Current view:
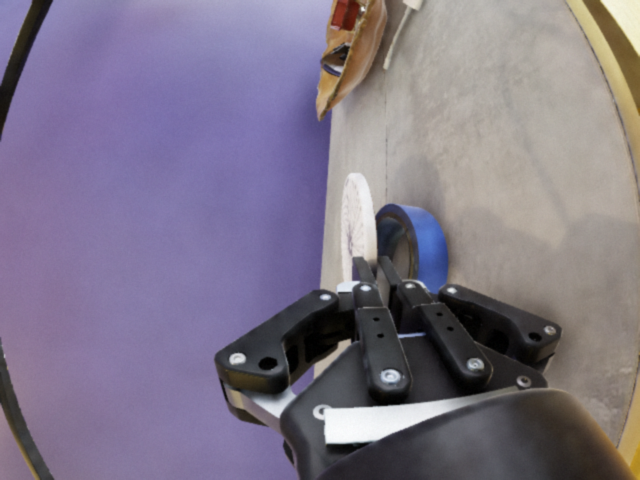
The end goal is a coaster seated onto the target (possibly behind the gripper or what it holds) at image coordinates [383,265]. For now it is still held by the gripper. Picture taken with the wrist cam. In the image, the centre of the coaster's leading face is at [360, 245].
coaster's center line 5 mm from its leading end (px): [354, 245]
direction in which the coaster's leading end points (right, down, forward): [1.00, -0.03, 0.06]
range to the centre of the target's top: 22.6 cm
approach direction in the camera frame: [0.96, 0.10, 0.25]
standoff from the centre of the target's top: 22 mm
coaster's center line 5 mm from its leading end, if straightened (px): [354, 244]
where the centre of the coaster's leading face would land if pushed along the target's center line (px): [387, 248]
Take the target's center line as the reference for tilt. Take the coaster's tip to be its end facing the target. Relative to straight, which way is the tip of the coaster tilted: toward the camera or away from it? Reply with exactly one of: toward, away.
toward
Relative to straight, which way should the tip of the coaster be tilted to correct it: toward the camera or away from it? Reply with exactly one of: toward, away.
away
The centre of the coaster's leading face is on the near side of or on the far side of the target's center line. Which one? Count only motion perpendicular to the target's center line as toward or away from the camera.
near side
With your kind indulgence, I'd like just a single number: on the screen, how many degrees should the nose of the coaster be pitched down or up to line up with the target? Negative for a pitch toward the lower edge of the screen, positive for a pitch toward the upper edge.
-8°
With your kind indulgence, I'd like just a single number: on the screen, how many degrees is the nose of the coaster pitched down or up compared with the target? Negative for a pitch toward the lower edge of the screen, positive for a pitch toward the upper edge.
+8°
